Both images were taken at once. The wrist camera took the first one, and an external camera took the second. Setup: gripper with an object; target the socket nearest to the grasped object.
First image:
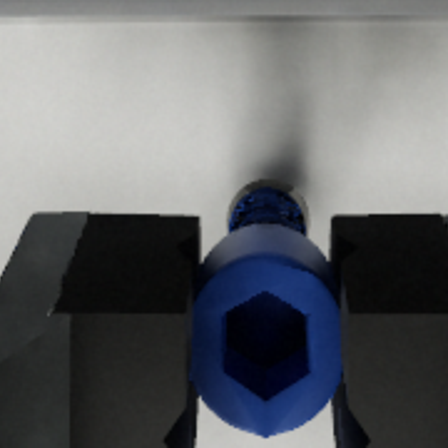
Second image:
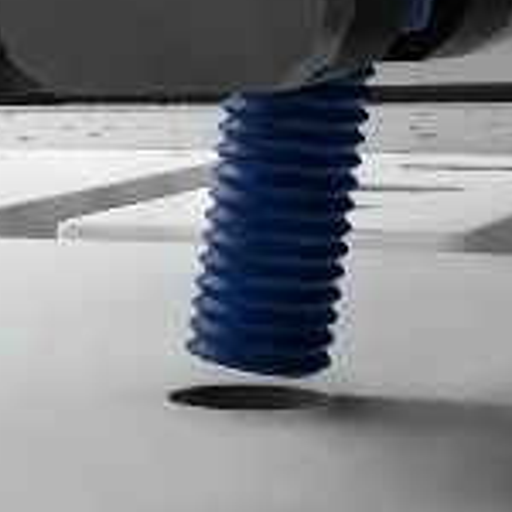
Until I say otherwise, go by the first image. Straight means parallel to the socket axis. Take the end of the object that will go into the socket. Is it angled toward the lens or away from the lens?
Away from the lens
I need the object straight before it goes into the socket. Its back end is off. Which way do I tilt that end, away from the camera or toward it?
Away from the camera.
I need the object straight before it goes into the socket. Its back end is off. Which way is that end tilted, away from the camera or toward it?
Toward the camera.
